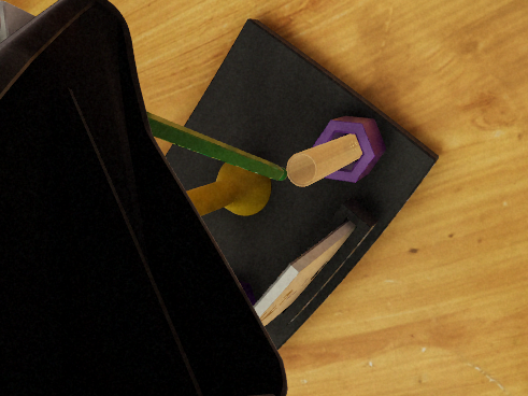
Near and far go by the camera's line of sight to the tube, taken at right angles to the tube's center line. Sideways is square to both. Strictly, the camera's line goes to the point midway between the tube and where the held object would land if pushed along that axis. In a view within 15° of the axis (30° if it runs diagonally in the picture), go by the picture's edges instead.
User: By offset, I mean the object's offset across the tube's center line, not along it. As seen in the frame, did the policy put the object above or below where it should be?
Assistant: Above
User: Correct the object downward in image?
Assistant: Yes
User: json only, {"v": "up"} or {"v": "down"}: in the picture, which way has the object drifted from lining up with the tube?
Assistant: {"v": "up"}
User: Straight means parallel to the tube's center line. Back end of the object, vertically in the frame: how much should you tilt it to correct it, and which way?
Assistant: 15°, down
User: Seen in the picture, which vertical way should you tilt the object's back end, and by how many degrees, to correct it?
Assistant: Down, 15°
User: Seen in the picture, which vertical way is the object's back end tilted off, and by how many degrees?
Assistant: Up, 15°
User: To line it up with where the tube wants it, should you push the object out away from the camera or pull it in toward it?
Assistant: Pull in
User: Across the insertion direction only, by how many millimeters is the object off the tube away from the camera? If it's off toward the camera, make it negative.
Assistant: +1.4 mm
